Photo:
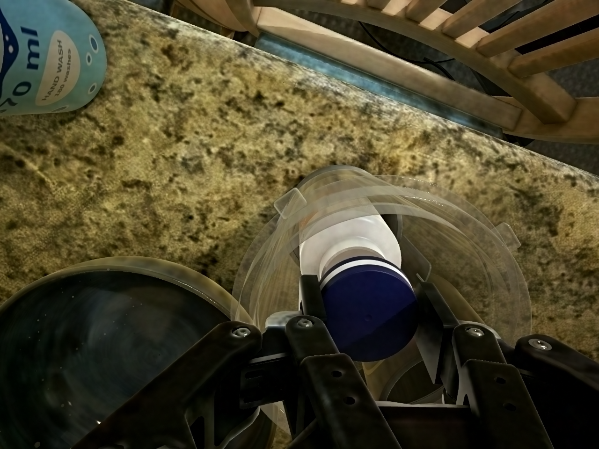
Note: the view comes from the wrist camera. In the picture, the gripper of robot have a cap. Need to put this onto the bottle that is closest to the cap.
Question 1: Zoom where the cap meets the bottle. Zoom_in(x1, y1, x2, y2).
zoom_in(290, 220, 450, 380)
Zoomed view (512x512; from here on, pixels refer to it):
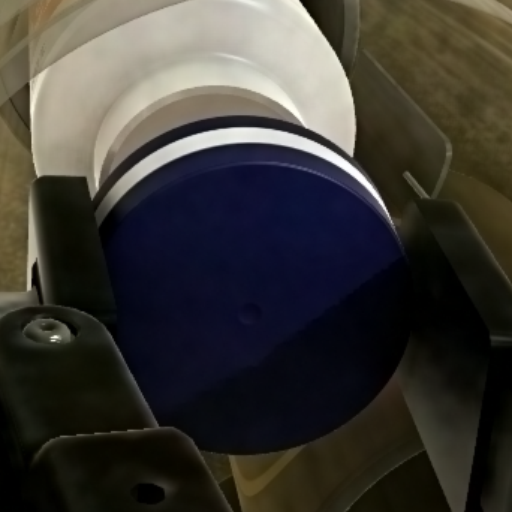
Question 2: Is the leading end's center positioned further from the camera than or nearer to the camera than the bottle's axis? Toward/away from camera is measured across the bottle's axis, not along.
Further
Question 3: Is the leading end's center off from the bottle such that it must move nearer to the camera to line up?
Yes
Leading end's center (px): [233, 261]
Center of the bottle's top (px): [211, 192]
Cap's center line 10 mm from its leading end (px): [245, 300]
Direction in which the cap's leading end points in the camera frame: [0.00, -0.29, 0.96]
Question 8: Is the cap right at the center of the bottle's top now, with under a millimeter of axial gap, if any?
No
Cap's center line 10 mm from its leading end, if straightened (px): [245, 299]
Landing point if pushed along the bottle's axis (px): [214, 203]
